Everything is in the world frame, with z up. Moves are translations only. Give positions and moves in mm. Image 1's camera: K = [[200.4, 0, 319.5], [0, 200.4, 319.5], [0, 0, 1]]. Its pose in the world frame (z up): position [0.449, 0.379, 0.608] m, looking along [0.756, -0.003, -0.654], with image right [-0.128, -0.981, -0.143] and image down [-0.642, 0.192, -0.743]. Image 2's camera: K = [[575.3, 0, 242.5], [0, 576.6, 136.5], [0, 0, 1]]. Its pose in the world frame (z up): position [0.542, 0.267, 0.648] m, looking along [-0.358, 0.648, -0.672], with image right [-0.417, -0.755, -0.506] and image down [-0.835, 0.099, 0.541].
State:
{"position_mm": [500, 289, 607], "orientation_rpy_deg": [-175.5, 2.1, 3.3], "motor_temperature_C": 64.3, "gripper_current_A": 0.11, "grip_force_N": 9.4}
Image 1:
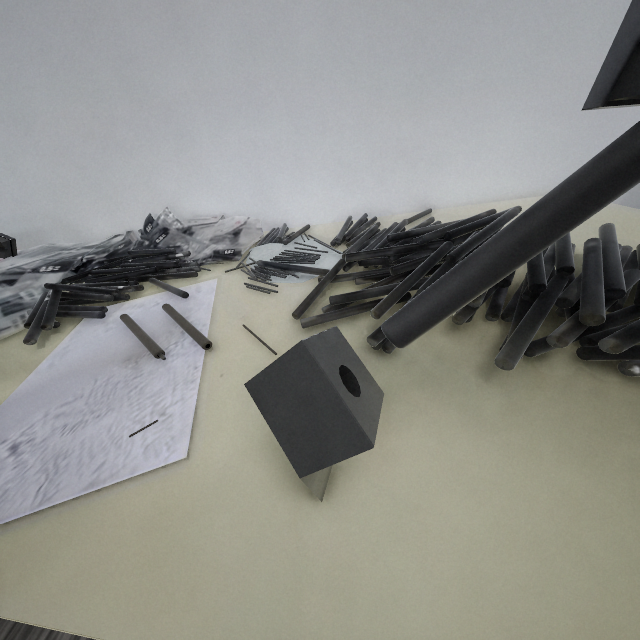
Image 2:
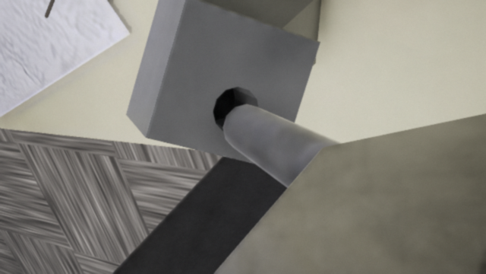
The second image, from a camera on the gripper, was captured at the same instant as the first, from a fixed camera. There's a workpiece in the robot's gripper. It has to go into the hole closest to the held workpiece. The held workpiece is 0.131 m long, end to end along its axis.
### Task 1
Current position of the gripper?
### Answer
[500, 289, 607]
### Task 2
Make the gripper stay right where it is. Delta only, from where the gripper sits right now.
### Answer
[0, 0, 0]
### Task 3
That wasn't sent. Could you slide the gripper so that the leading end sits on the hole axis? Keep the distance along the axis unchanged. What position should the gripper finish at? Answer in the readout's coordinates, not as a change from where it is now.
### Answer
[497, 286, 603]
